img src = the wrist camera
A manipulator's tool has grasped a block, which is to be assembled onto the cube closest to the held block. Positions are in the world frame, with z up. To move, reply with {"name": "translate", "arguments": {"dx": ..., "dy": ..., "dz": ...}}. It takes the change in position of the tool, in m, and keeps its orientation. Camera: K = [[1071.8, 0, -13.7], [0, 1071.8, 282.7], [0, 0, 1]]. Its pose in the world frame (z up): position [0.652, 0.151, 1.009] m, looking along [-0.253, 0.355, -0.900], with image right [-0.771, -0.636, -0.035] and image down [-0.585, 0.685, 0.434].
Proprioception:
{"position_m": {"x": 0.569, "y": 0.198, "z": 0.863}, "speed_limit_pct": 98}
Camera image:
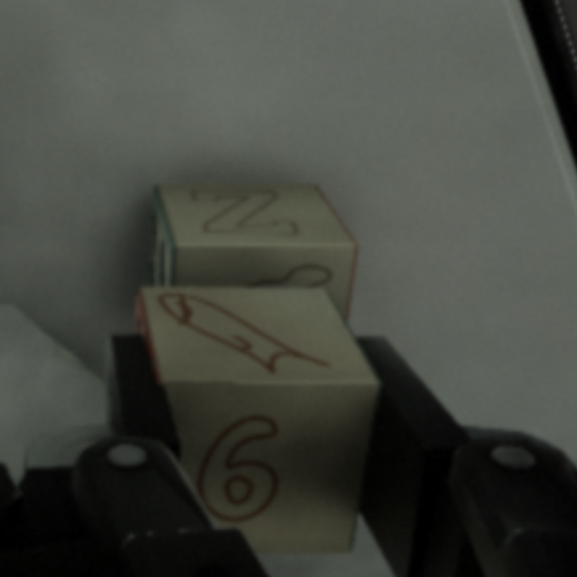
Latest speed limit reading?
98%

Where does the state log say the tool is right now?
{"x": 0.569, "y": 0.198, "z": 0.863}

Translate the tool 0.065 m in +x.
{"name": "translate", "arguments": {"dx": 0.065, "dy": 0.000, "dz": 0.000}}
